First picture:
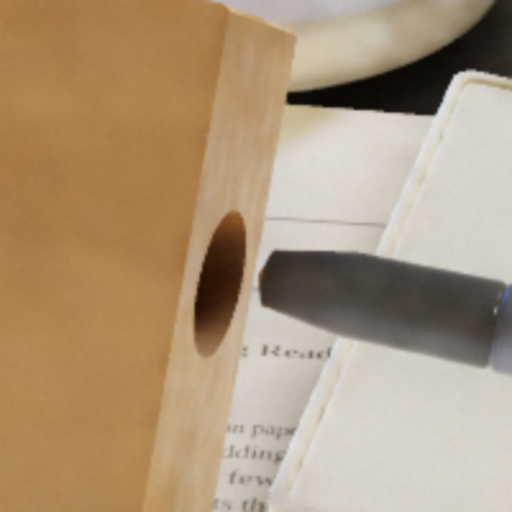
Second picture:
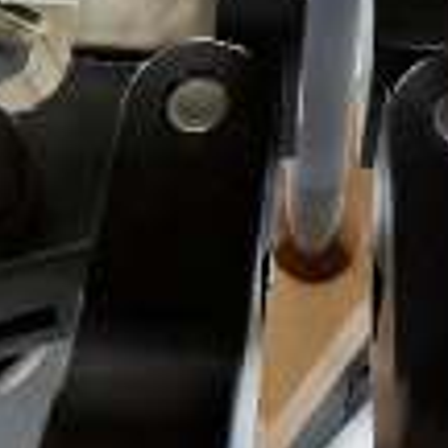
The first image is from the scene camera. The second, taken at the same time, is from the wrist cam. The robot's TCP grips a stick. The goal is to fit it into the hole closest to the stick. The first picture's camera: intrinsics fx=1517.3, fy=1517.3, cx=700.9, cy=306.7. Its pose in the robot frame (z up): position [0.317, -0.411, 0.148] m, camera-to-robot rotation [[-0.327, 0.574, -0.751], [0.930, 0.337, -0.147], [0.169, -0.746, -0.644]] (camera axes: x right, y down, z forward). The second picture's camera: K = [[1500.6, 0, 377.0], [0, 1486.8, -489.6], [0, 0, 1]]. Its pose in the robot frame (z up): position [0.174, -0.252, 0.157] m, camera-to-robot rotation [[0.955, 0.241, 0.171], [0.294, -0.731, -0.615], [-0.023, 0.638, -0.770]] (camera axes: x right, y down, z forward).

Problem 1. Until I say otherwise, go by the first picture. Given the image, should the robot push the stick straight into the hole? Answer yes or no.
Yes. It's lined up and straight, so slide it straight in.
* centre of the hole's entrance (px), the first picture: [220, 284]
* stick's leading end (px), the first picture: [257, 275]
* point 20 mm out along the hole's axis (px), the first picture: [444, 329]
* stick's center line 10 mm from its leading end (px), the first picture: [370, 299]
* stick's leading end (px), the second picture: [312, 238]
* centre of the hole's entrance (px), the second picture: [314, 237]
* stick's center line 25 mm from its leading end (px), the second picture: [318, 150]
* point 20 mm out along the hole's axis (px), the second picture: [320, 172]
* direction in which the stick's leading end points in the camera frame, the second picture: [-0.06, 0.78, 0.62]
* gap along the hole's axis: 0.32 cm
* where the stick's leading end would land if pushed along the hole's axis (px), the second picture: [311, 248]
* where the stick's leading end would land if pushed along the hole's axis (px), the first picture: [221, 268]
